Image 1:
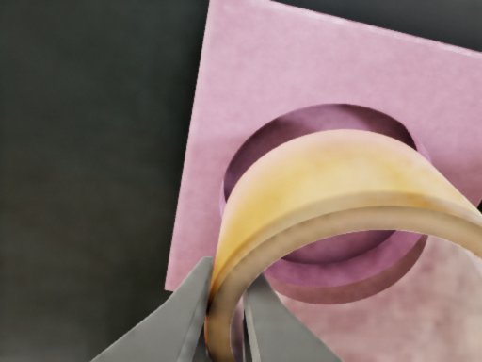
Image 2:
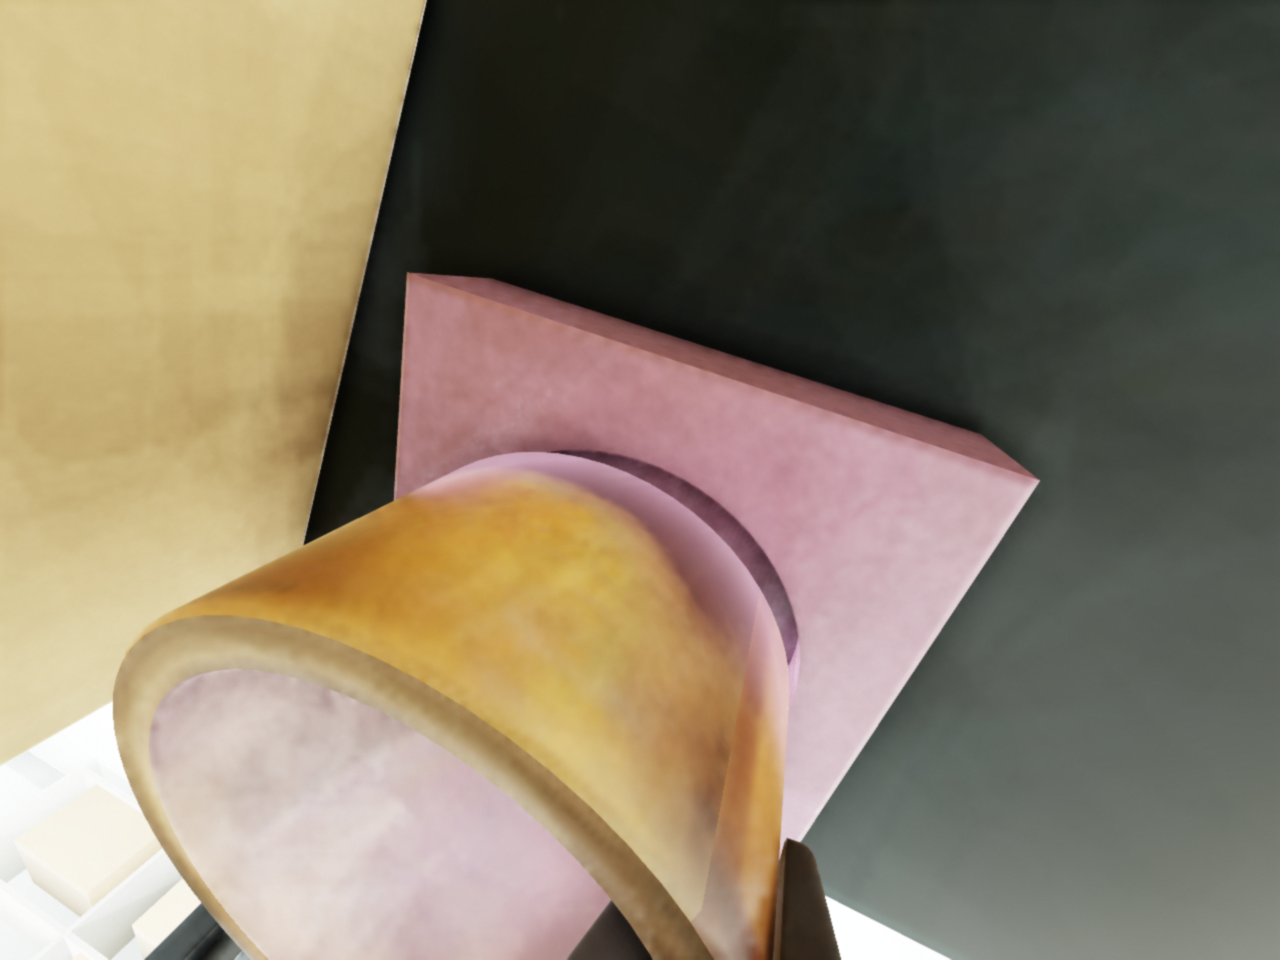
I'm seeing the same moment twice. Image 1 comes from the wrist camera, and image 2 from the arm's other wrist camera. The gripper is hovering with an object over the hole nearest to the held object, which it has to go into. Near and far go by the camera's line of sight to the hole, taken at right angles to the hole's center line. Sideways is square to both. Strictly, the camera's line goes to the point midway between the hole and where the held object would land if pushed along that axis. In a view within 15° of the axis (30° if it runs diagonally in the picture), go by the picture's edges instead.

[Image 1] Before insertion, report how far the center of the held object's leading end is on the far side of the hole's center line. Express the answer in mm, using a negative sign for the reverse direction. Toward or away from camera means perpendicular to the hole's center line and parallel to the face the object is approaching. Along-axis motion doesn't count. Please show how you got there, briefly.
Image 1: leading end at (332, 235), hole at (324, 207)
Image 2: leading end at (569, 653), hole at (600, 632)
Let g be the gap along the axis, d the offset away from image 1's camera, and s the offset to the right in image 1
s ≈ -0.1 mm
In image 1 it looks 10.7 mm out along the axis: 0.54 g + 0.84 d = 10.7
In image 2 it looks 6.4 mm out along the axis: 0.68 g - 0.53 d + 0.51 s = 6.4
Solving: g = 12.9 mm, d = 4.4 mm
Answer: 4.4
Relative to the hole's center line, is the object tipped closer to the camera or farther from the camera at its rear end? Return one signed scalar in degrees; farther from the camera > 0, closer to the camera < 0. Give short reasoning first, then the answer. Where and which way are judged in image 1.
If it were straight, the object would be seen about 37° from end-on
It's seen about 36° from end-on
Its rear end leans 37 - 36 = 1° closer to the camera, so its leading end points farther from the camera
Answer: -1
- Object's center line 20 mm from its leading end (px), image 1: (343, 271)
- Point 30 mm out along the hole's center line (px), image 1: (338, 255)
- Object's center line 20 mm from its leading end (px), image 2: (515, 733)
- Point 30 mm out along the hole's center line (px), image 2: (532, 739)
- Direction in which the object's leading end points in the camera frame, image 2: [0.31, -0.34, 0.89]
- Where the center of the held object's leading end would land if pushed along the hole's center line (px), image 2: (595, 615)
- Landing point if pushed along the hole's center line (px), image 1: (327, 216)
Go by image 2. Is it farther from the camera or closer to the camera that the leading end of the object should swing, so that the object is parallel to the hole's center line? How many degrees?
1 degree farther
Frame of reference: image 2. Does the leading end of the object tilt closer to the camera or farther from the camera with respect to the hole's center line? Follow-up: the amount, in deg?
1 degree closer
